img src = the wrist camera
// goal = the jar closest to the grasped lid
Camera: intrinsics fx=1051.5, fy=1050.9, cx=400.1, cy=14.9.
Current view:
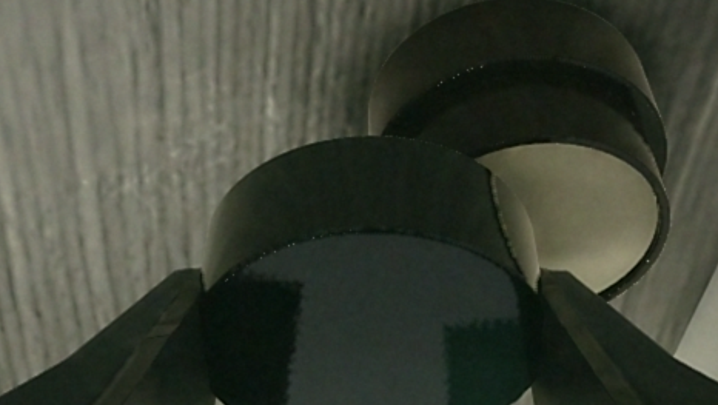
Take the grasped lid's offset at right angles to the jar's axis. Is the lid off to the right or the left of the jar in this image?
The left

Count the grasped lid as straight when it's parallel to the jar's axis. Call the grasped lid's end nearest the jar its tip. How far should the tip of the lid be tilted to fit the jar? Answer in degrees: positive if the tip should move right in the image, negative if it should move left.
-1.6°

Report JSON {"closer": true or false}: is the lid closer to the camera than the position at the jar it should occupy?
{"closer": true}
